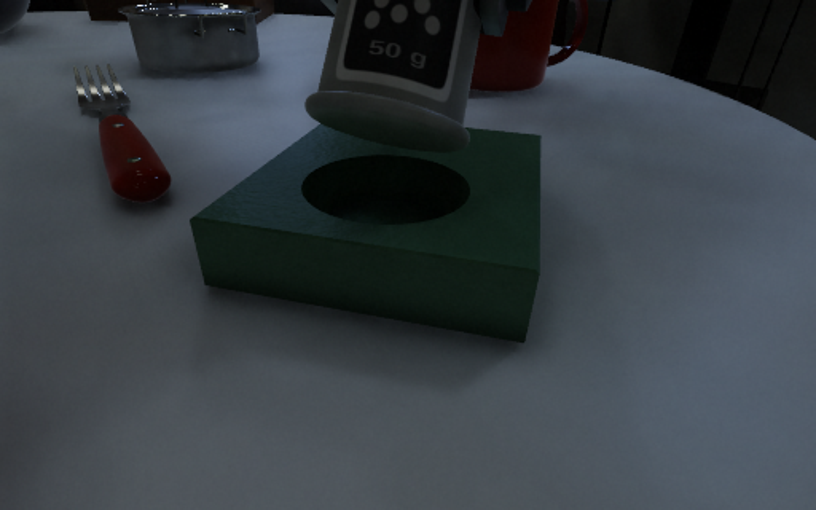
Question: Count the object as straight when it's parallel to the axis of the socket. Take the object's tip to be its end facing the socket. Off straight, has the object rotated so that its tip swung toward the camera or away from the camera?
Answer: Toward the camera

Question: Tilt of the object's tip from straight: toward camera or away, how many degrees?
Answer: Toward, 28.3°

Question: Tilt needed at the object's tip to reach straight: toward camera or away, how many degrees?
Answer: Away, 28.3°

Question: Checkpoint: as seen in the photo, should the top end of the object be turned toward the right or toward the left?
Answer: left

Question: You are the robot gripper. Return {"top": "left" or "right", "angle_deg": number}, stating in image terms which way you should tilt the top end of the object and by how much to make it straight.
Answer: {"top": "left", "angle_deg": 11.0}

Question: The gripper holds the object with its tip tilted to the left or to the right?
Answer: The tip is tilted to the left.
